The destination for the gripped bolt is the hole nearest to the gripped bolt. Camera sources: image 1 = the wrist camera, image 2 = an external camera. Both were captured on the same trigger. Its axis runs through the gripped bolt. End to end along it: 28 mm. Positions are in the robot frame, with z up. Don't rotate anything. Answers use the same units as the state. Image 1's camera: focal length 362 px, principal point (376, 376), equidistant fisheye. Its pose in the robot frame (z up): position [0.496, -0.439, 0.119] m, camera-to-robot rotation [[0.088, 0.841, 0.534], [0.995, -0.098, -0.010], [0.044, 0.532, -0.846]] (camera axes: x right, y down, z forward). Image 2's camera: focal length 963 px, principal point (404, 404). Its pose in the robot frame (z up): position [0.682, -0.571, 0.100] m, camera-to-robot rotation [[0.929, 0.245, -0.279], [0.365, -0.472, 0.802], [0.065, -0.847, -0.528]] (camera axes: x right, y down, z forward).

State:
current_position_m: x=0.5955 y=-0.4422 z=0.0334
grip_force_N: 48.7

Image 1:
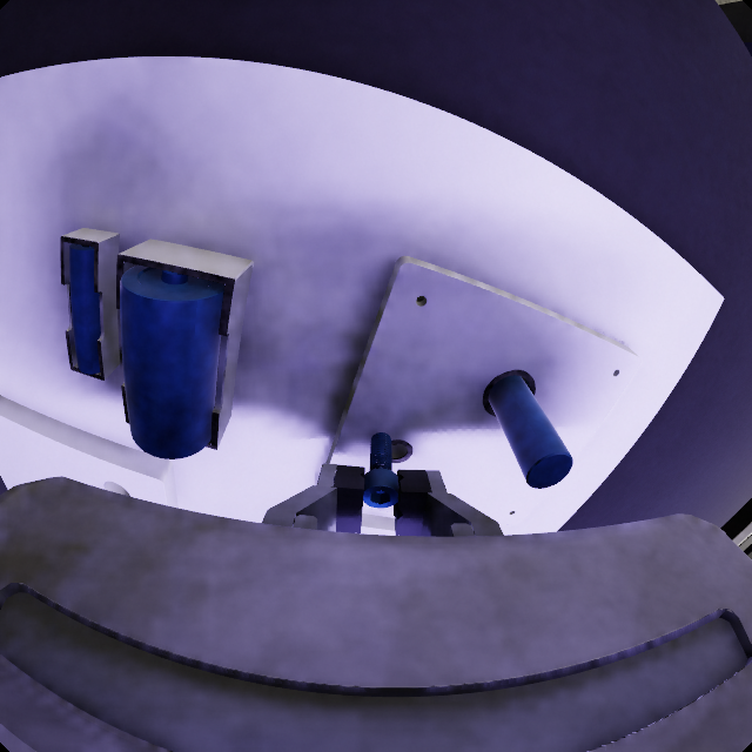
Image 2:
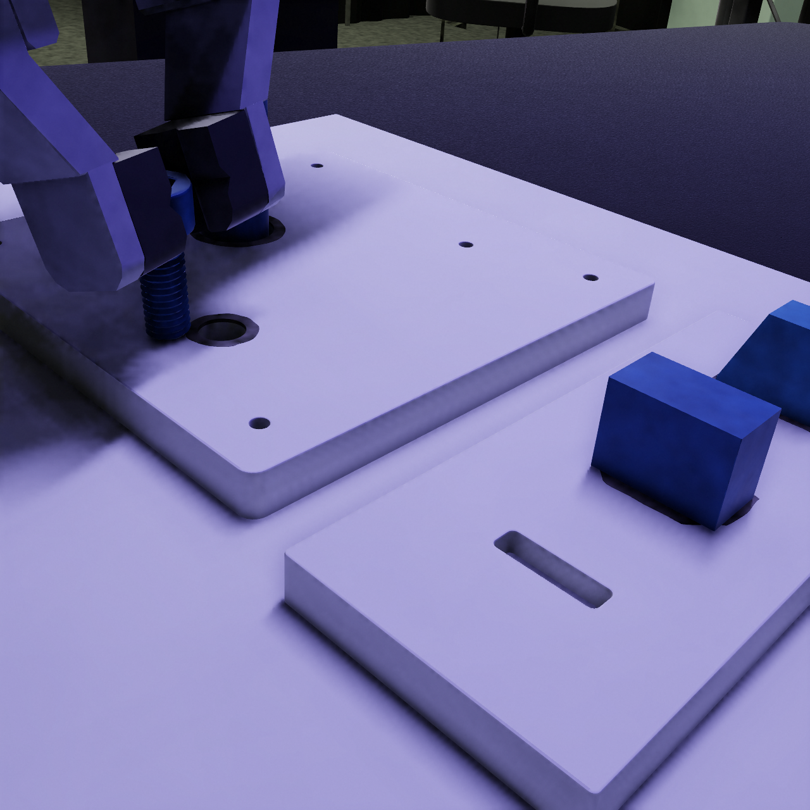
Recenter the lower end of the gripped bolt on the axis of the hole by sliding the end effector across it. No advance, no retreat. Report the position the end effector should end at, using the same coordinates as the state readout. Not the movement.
x=0.6032 y=-0.4366 z=0.0334
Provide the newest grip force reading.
48.7 N
